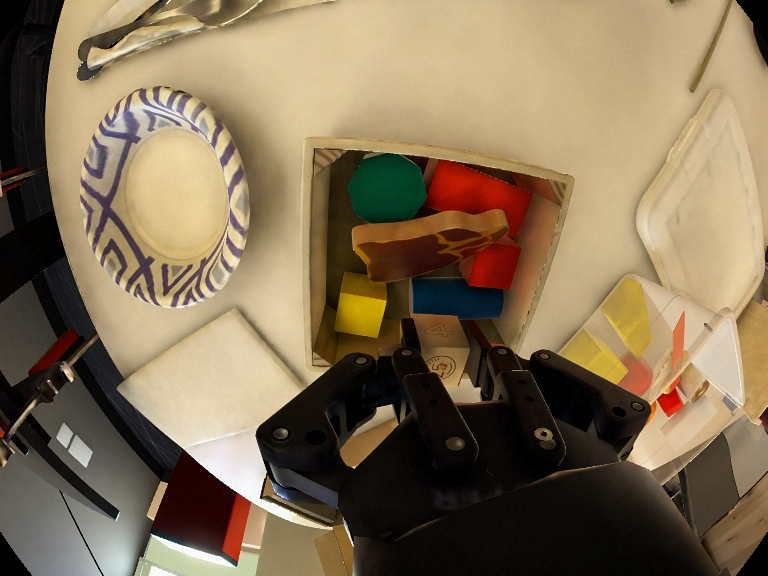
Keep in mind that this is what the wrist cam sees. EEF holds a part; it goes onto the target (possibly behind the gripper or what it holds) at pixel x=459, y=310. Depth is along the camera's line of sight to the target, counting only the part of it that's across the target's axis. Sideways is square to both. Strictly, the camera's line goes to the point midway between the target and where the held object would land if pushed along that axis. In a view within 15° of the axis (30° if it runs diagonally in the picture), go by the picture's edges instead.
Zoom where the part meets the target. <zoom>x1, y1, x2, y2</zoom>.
<zoom>260, 160, 530, 430</zoom>
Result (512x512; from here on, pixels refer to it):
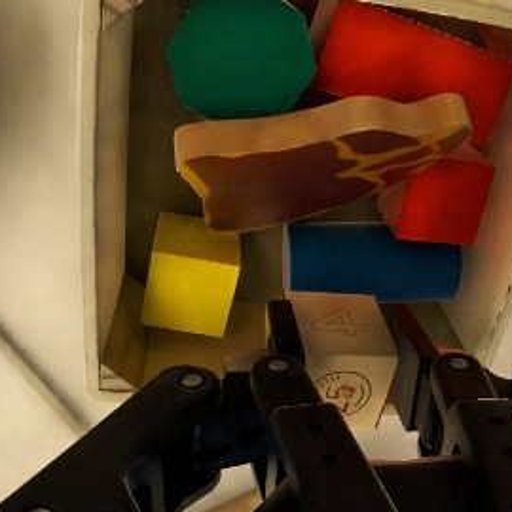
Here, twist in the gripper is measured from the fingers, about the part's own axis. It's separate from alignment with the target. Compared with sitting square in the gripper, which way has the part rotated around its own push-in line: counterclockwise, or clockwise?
It has rotated clockwise, by 4.9 degrees.
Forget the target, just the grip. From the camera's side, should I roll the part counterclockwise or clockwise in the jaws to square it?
counterclockwise
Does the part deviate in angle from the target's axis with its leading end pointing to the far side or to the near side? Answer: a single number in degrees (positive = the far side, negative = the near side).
-1.5
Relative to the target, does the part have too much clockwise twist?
Yes.
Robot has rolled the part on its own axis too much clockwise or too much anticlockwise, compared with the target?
clockwise
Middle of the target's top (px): (379, 284)
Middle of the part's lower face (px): (320, 330)
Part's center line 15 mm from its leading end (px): (328, 361)
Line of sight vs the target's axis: 35.1°
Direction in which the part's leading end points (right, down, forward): [-0.04, -0.49, 0.87]
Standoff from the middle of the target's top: 18.5 mm
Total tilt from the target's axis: 1.6°
